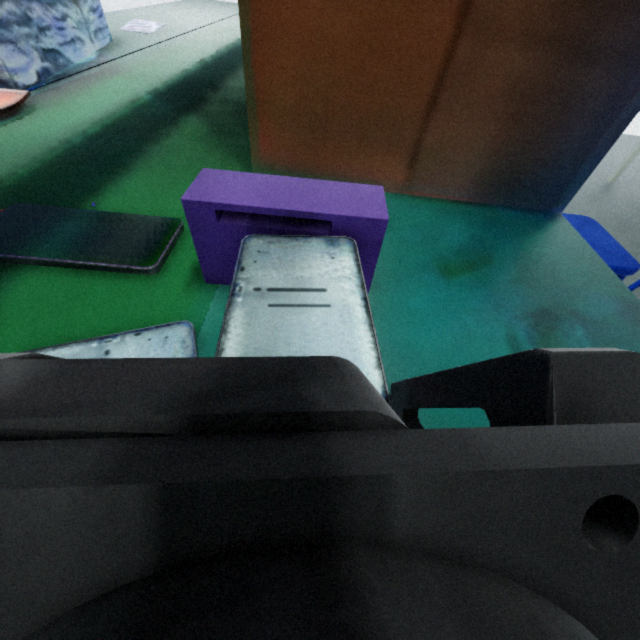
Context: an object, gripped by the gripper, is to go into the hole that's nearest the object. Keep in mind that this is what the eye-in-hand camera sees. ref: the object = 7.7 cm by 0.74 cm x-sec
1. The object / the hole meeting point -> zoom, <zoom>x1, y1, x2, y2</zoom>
<zoom>150, 130, 410, 390</zoom>
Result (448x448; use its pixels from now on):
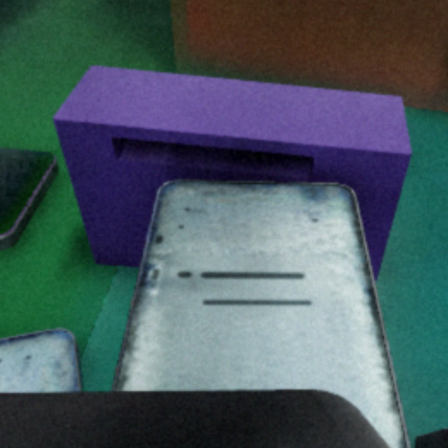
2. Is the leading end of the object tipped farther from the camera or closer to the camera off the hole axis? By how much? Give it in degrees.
2.4 degrees farther
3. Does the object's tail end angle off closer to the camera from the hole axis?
yes
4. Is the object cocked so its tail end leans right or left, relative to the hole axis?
right
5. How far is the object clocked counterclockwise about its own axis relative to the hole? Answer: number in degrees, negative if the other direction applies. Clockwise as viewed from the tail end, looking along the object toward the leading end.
+1.3
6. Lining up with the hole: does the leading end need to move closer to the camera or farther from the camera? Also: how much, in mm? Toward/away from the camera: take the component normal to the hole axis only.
3 mm closer
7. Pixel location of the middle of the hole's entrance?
(213, 158)
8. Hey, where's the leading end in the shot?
(258, 188)
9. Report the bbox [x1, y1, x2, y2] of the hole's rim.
[111, 136, 314, 179]
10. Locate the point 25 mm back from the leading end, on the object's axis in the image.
(257, 227)
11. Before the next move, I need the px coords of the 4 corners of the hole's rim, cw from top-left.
(111, 136), (314, 156), (311, 179), (115, 160)
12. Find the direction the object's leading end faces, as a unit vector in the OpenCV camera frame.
[-0.04, -0.75, 0.66]
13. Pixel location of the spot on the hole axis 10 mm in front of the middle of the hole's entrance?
(209, 172)
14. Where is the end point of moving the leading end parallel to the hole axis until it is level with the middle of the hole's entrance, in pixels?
(259, 179)
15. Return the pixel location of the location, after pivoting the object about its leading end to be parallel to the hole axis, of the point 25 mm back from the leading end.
(251, 228)
